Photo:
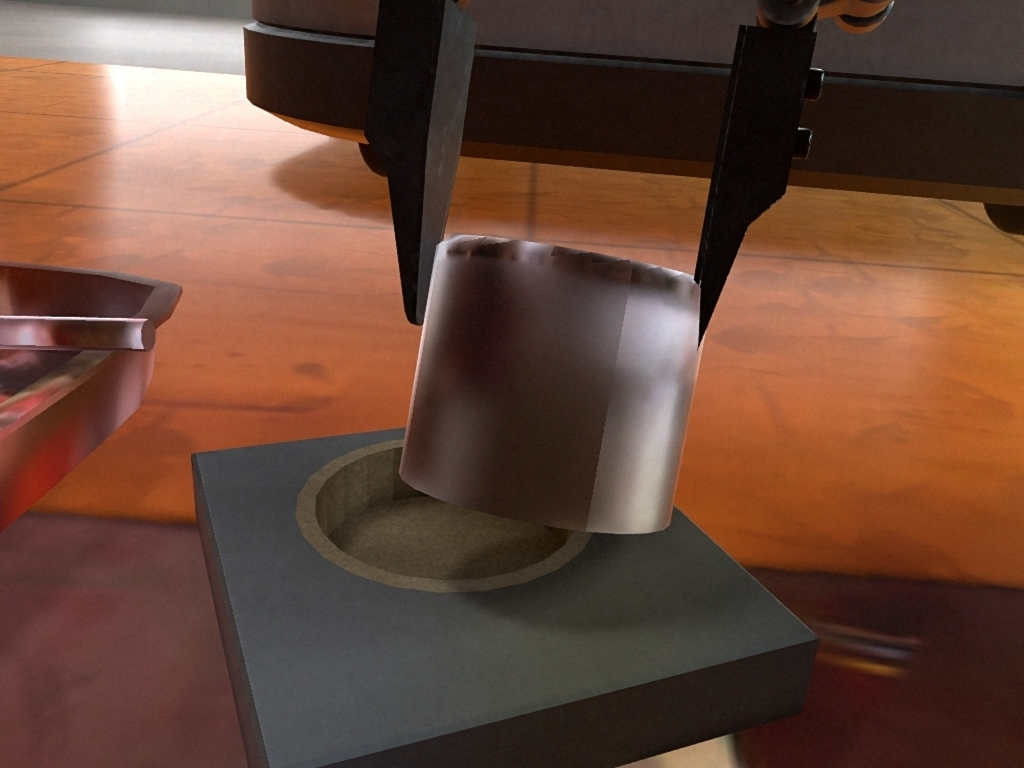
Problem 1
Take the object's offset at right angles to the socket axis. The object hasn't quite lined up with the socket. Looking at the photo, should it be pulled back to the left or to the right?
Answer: It should be pulled back to the left.

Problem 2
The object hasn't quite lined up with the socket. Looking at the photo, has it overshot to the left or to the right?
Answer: It has overshot to the right.

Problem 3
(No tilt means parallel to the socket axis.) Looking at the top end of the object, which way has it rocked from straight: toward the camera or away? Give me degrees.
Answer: Away from the camera, 19°

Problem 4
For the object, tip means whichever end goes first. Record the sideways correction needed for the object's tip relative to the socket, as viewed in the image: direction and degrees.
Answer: Right, 6°

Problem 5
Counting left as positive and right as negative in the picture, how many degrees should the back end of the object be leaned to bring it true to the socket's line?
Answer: 6°

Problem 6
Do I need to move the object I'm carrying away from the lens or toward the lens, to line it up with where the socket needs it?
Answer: I need to move it away from the lens.

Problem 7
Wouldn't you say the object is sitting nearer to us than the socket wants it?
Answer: Yes
